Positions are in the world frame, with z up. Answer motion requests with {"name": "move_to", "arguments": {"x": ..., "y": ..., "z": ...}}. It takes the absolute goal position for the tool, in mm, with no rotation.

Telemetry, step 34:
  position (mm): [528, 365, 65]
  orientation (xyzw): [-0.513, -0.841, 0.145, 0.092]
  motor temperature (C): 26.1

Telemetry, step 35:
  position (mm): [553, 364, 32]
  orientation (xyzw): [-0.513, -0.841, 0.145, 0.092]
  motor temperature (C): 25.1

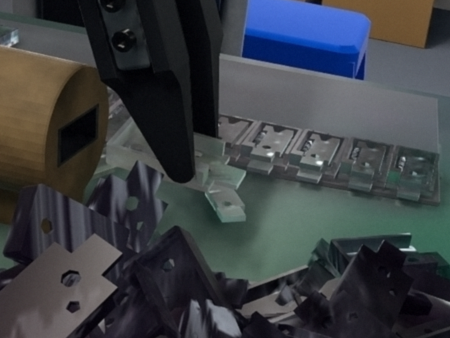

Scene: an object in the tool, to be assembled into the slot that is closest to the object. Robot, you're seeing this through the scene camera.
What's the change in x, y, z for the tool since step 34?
[25, -1, -33]
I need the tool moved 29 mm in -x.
{"name": "move_to", "arguments": {"x": 524, "y": 364, "z": 32}}
